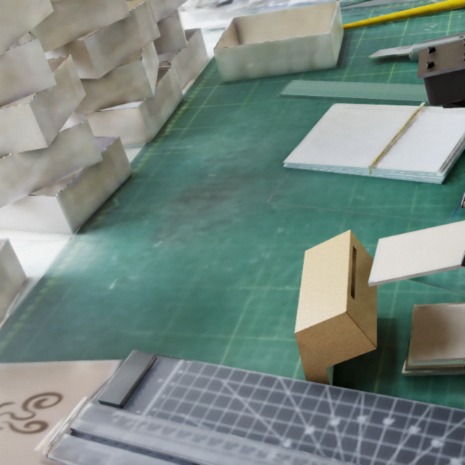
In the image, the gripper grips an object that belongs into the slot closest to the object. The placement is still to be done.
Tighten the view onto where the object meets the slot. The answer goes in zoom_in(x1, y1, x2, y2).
zoom_in(285, 140, 465, 320)
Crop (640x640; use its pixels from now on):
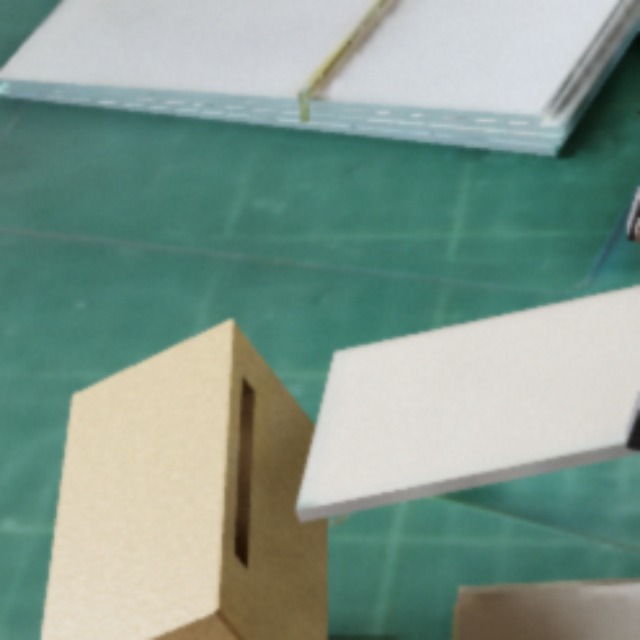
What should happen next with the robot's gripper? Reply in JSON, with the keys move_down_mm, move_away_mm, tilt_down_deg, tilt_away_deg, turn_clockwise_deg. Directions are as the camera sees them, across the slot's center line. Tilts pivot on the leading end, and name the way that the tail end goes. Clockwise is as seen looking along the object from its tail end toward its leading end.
{"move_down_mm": 0.4, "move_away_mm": -5.2, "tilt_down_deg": -12, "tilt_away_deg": -2, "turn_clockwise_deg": -6}
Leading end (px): (314, 434)
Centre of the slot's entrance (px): (244, 468)
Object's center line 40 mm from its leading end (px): (563, 382)
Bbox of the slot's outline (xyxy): [233, 375, 254, 569]
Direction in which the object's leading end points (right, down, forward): [-0.86, 0.22, 0.46]
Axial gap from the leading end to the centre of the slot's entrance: 11.2 mm
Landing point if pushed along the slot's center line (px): (254, 461)
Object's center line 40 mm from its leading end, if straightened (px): (543, 332)
